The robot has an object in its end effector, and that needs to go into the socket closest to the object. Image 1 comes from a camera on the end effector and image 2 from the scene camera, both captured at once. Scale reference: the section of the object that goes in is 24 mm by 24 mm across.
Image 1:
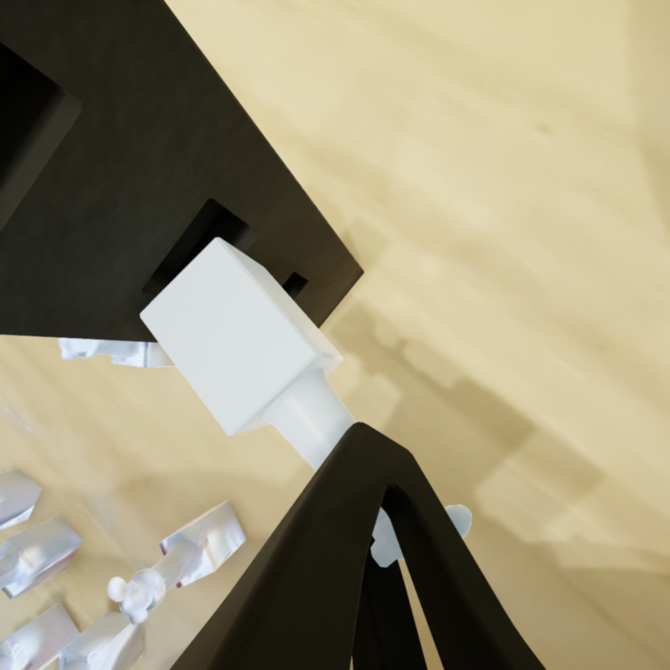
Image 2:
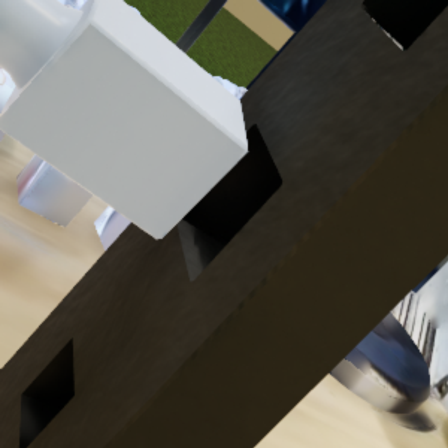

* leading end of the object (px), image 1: (206, 287)
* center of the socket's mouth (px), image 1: (207, 259)
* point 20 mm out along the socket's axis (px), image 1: (266, 311)
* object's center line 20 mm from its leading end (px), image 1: (257, 349)
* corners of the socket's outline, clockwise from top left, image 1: (210, 196), (260, 233), (205, 306), (139, 291)
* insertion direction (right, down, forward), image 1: [-0.74, -0.64, 0.21]
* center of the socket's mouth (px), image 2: (224, 199)
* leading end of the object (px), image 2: (203, 169)
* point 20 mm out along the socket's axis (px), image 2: (135, 140)
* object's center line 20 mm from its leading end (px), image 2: (114, 100)
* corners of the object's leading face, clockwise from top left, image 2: (242, 102), (251, 150), (159, 243), (162, 185)
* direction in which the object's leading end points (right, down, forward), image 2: [0.67, 0.56, 0.48]
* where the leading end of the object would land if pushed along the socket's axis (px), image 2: (223, 182)
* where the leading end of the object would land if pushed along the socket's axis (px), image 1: (192, 274)
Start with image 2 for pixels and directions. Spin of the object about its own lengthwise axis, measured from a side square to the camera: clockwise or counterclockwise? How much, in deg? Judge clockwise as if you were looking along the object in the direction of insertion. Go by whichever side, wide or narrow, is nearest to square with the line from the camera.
clockwise, 18 degrees
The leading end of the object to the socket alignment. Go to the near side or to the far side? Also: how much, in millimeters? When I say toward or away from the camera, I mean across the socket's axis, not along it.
near side, 4.3 mm
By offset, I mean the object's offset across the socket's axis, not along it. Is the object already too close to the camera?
No
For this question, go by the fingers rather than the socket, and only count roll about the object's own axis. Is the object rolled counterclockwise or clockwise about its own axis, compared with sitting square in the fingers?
clockwise
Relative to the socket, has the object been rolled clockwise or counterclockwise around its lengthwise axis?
clockwise
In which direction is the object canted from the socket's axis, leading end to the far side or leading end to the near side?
near side
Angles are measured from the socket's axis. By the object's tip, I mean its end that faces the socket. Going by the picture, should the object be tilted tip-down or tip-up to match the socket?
tip-up
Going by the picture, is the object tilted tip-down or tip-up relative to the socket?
tip-down
